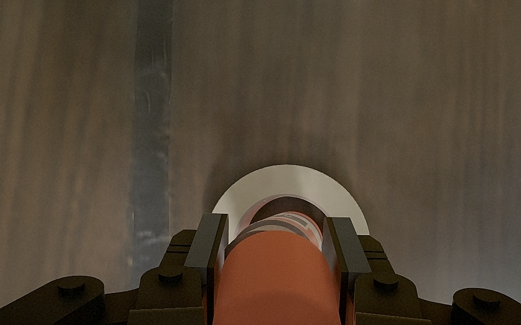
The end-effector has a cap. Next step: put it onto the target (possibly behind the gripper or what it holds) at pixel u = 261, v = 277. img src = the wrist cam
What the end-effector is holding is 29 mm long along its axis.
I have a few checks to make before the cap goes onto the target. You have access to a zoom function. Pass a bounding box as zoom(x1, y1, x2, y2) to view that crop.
zoom(180, 85, 420, 325)
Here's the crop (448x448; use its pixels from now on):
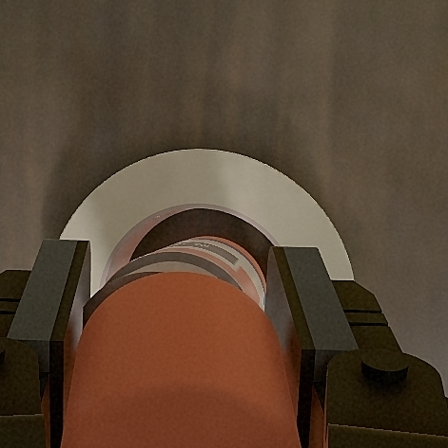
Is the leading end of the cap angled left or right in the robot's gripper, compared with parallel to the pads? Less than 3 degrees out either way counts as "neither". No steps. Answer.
neither
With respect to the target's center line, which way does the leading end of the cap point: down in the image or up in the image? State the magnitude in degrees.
up, 19 degrees
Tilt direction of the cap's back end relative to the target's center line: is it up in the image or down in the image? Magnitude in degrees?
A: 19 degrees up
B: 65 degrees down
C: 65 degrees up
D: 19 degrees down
D
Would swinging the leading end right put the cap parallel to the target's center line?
yes
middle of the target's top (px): [152, 358]
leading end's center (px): [178, 366]
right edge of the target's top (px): [240, 360]
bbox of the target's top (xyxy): [66, 270, 240, 446]
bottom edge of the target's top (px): [152, 447]
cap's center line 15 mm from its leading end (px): [179, 426]
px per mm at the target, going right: 7.3
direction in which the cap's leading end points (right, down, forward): [0.02, -0.27, 0.96]
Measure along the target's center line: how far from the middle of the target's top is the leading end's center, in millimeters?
Can't tell exactly when looking along the axis: roughly 0 to 11 mm. A side view would help.
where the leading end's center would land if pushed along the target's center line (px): [183, 359]
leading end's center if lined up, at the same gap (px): [146, 365]
